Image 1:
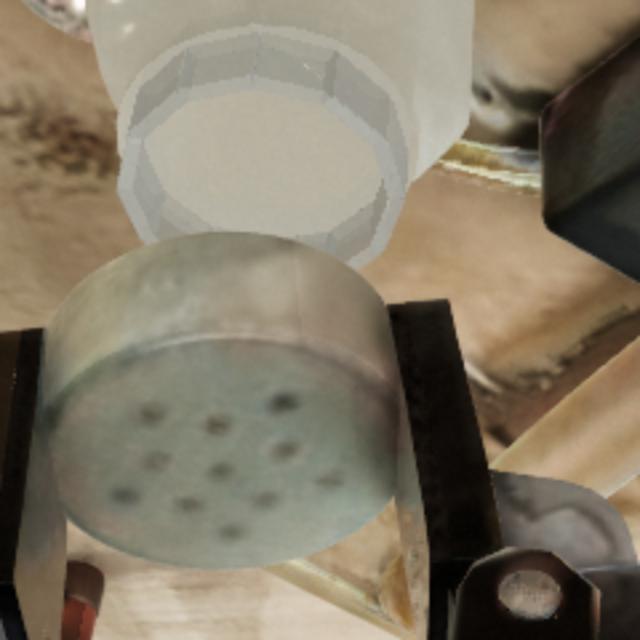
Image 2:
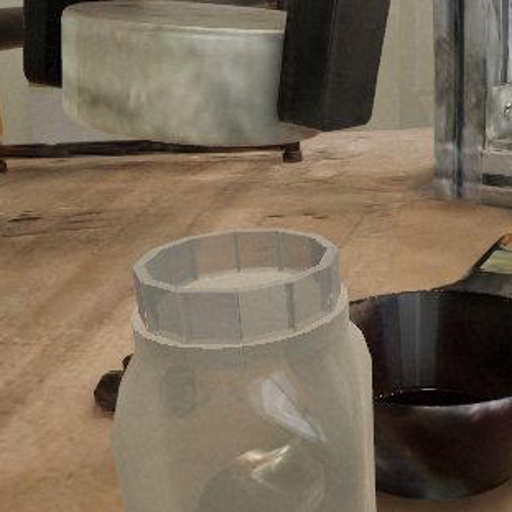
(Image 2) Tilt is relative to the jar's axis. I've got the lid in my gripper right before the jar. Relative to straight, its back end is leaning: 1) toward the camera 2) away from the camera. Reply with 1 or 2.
1

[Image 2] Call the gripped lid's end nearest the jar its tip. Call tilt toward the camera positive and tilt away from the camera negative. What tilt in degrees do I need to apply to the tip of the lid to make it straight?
+3°

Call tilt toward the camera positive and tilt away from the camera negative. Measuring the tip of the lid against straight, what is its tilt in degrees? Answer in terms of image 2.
-3°

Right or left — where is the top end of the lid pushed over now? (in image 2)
It is pushed over to the right.

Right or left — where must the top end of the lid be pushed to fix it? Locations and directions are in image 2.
It must be pushed to the left.

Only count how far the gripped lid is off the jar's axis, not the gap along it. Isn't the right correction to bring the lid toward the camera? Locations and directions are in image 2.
No

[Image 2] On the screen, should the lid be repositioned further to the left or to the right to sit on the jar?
It should be repositioned further to the right.

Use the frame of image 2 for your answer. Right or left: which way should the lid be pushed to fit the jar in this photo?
It should be pushed to the right.
